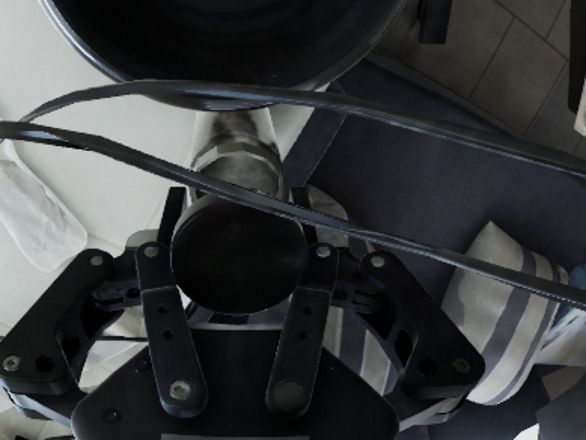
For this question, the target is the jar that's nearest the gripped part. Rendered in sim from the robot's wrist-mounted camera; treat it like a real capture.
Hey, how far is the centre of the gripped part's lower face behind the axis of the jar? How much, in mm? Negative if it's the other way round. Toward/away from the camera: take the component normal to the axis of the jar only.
0.1
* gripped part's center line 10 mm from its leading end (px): [239, 262]
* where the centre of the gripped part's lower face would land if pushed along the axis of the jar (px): [236, 193]
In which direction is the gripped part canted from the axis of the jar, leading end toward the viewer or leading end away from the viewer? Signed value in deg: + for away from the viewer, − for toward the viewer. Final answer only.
10
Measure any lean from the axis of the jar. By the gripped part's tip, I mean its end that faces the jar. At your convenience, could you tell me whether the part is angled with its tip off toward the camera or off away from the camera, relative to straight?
Away
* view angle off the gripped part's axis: 30 degrees
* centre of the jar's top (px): [237, 193]
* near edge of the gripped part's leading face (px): [235, 186]
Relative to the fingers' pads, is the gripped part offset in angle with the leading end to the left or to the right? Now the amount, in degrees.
2 degrees left
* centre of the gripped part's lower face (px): [238, 246]
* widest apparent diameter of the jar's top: 95 px
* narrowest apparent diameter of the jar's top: 78 px
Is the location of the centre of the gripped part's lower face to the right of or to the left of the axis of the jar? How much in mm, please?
0.4 mm left
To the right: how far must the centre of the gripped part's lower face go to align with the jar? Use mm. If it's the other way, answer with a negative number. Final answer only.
0.4
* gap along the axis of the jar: 33.3 mm
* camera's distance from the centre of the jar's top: 18.1 cm
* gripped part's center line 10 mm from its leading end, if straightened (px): [239, 266]
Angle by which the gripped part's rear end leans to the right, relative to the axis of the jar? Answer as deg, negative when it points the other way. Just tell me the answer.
0
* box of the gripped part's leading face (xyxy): [172, 186, 304, 298]
